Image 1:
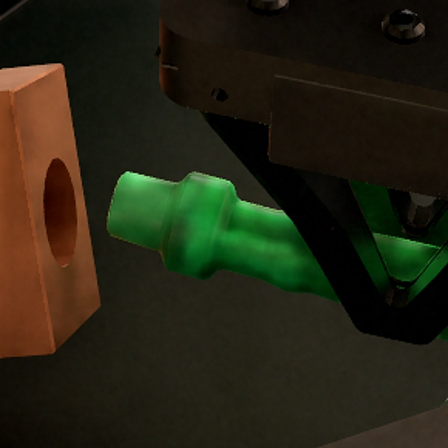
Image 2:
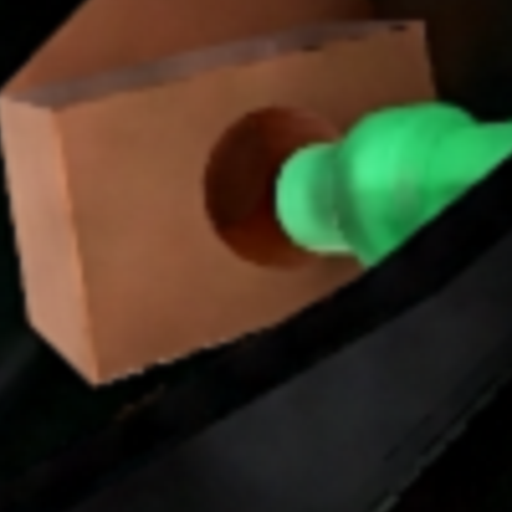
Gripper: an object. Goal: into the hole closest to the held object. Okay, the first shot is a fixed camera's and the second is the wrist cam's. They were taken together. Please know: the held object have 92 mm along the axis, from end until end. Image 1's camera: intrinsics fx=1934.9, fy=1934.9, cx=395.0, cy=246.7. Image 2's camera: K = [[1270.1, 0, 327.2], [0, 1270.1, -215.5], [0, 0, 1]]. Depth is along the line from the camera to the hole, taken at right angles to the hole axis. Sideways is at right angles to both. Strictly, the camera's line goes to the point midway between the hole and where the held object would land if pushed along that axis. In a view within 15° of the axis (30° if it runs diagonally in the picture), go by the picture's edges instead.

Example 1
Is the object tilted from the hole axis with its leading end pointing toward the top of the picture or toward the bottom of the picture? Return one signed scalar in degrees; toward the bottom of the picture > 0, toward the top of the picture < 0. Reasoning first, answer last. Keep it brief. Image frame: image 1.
Leading end at (115, 202)
30 mm back along its center line: (270, 244)
If it were straight, that would be at (272, 189)
The difference has a component of 54.6 px toward the bottom of the picture
At about 5.4 px/mm, that's 54.6 / 5.4 = 10.1 mm
Its back end leans asin(10.1 / 30) = 20° that way, so its leading end points toward the top of the picture
Final answer: -20
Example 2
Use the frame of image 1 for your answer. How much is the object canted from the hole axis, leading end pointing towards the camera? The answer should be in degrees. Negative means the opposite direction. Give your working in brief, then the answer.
If it were straight, the object would be seen about 73° from end-on
It's seen about 81° from end-on
Its back end leans 81 - 73 = 8° further from the camera, so its leading end points nearer to the camera
Final answer: 8
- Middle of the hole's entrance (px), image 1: (60, 212)
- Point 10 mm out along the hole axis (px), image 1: (111, 208)
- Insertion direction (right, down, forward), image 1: [-0.98, 0.08, 0.16]
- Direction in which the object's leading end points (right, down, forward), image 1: [-0.97, -0.26, 0.02]
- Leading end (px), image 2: (313, 198)
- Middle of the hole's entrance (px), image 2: (284, 186)
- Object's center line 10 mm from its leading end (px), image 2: (377, 195)
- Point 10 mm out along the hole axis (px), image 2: (318, 196)
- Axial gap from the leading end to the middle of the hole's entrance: 10.8 mm
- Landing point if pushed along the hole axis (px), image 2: (276, 188)
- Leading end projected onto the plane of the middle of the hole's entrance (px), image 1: (60, 207)
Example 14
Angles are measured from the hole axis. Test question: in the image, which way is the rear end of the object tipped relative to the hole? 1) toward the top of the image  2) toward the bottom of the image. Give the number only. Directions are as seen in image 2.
1
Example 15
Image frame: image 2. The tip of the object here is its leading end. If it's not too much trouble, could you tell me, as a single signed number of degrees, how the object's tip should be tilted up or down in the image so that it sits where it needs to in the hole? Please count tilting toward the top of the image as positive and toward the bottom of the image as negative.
+12°
